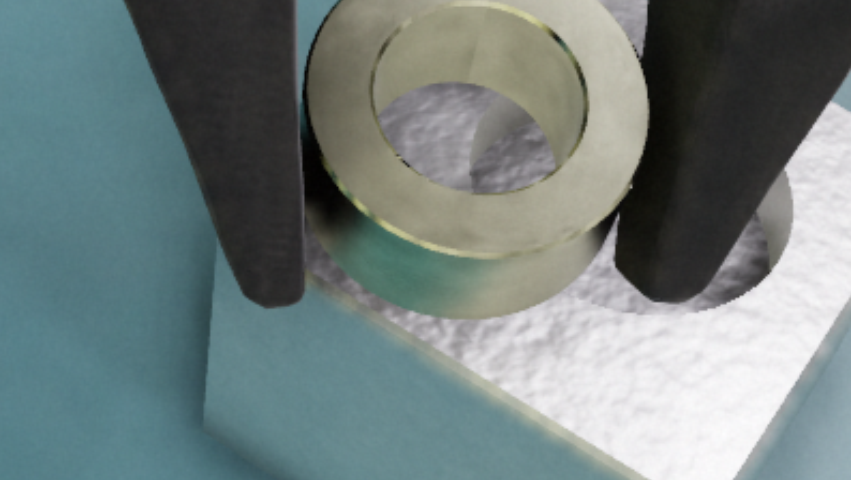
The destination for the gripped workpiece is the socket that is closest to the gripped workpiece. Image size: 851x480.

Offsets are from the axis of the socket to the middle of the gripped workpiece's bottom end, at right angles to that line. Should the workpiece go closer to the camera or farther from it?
Farther
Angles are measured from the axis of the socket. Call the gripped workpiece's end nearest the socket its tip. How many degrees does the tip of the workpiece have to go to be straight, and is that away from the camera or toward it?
14°, toward the camera
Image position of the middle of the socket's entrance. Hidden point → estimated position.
(633, 180)
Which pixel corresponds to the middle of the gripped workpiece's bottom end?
(458, 170)
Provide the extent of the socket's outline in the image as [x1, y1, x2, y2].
[469, 59, 792, 314]
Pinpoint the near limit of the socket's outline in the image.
(600, 306)
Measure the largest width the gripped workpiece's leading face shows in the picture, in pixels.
325 px
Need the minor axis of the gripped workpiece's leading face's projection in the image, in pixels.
287 px
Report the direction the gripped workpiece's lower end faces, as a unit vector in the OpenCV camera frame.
[-0.14, 0.39, 0.91]
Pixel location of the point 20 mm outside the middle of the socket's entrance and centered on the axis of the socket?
(694, 7)
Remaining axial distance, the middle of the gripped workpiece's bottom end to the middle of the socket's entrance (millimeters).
5.7 mm
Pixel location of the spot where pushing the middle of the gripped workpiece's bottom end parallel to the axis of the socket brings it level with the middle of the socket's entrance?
(447, 216)
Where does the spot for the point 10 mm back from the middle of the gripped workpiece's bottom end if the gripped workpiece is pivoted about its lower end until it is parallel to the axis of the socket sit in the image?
(479, 82)
